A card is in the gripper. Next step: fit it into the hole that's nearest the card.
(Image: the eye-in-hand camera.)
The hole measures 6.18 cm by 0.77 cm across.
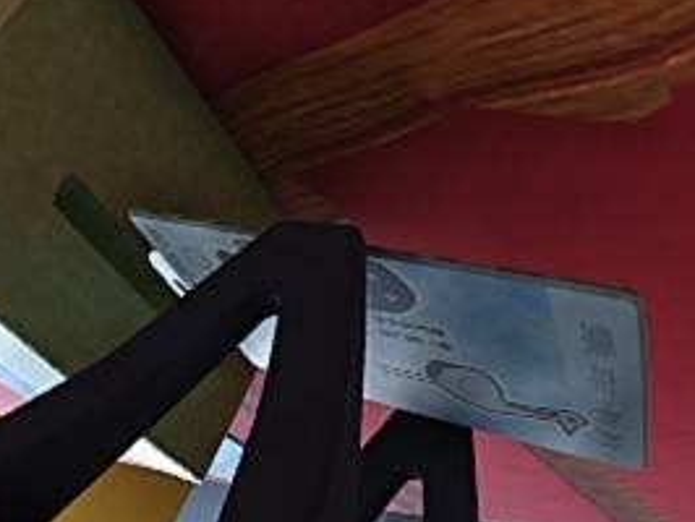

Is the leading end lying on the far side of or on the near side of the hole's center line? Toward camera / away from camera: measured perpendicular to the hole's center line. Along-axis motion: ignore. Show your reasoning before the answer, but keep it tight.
Leading end at (175, 288), hole at (150, 282)
Gap along the axis ≈ 1.1 mm
Pushed straight in, it lands at (171, 288)
Its miss has a component of 21.6 px to the far side
Scale that way ≈ 3.32 px/mm
Offset = 21.6 / 3.32 = 6.5 mm
Answer: far side
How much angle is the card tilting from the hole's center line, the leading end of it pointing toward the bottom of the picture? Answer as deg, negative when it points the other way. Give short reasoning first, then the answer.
Leading end at (175, 288)
50 mm back along its center line: (383, 339)
If it were straight, that would be at (389, 320)
The difference has a component of 19.8 px toward the bottom of the picture
At about 5.85 px/mm, that's 19.8 / 5.85 = 3.4 mm
Its tail end leans asin(3.4 / 50) = 4° that way, so its leading end points toward the top of the picture
Answer: -4
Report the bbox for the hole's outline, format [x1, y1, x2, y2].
[49, 168, 229, 372]
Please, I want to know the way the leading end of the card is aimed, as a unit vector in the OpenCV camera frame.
[-0.74, -0.13, 0.66]
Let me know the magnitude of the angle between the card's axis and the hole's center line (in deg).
4
